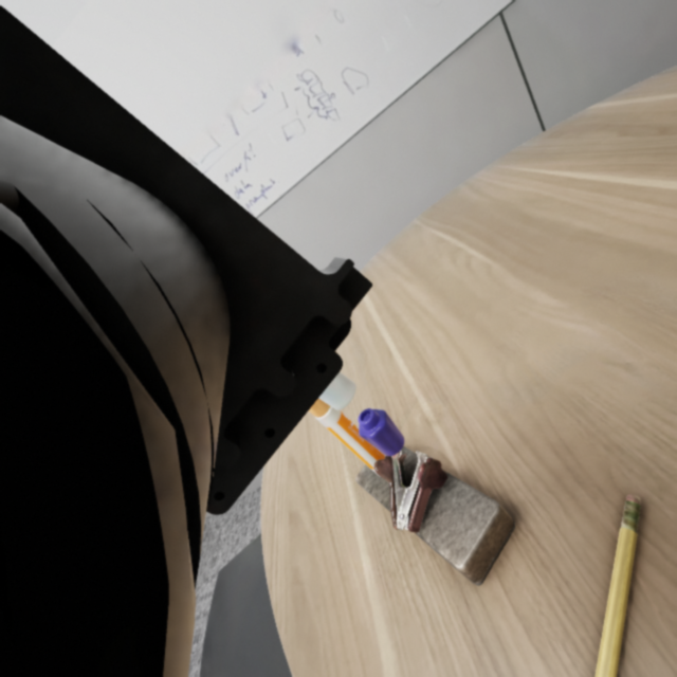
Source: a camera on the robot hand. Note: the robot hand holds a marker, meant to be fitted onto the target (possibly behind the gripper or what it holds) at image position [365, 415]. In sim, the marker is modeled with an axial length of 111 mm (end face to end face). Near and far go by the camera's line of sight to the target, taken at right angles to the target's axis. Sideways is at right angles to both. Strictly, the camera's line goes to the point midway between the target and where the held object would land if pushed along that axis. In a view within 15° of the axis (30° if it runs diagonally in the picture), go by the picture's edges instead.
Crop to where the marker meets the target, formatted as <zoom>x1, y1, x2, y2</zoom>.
<zoom>290, 330, 400, 440</zoom>
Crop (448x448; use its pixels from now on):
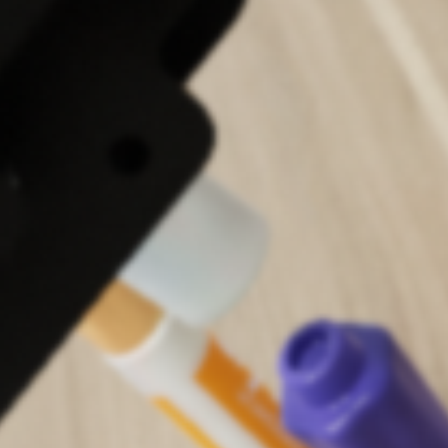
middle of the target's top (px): [307, 349]
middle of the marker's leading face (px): [224, 267]
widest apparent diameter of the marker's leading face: 134 px
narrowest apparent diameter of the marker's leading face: 65 px
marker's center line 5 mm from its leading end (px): [196, 248]
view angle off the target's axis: 52 deg
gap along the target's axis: 16.9 mm
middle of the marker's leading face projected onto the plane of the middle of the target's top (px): [297, 341]
